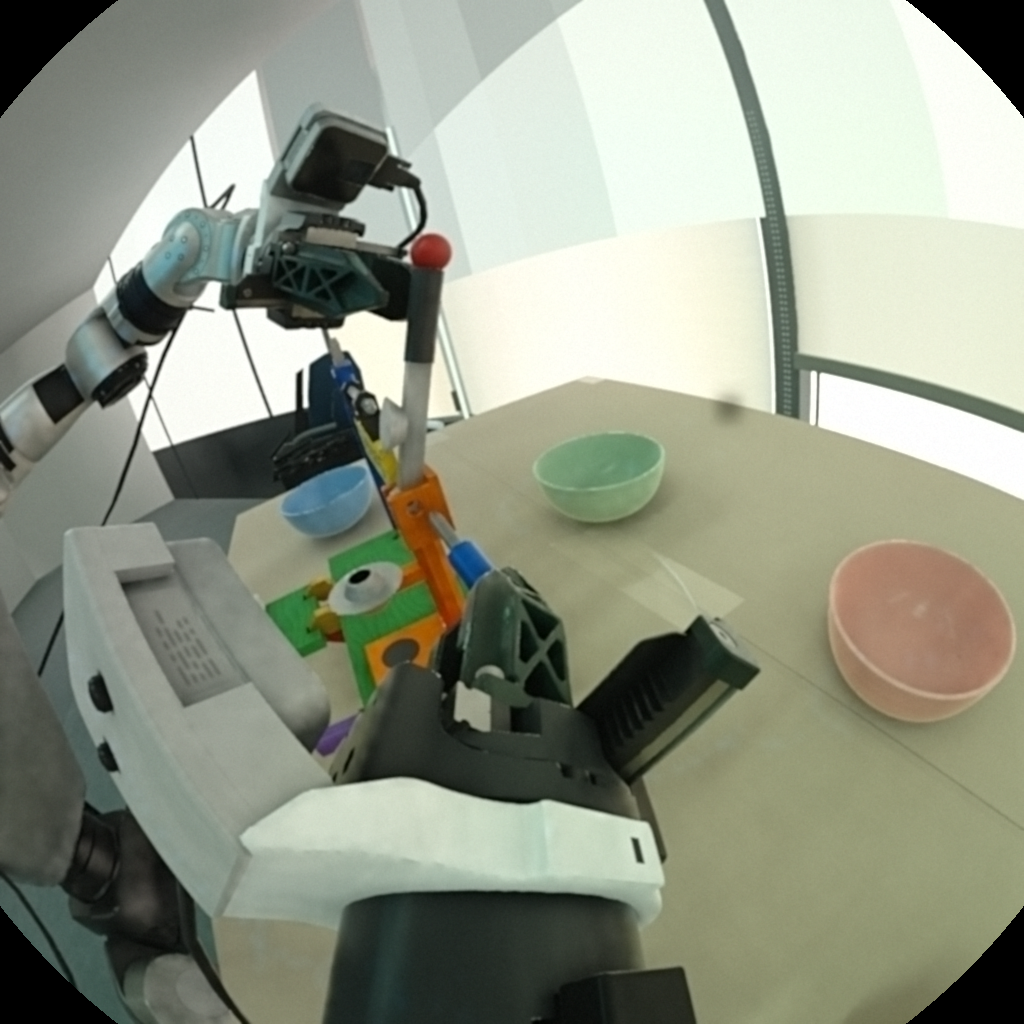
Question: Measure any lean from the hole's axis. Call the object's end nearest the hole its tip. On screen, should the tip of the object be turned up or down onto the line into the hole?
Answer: down
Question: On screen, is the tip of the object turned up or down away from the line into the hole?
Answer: up
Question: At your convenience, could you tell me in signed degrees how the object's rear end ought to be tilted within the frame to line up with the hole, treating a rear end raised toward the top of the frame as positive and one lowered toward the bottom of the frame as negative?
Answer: +19°
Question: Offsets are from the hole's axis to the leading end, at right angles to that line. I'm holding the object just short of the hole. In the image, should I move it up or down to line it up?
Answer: up
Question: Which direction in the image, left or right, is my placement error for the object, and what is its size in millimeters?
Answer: Right, 7 mm
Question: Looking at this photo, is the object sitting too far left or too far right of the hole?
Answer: It's sitting too far right.
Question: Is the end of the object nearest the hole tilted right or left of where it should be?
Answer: left
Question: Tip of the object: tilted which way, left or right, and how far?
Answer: 9° to the left
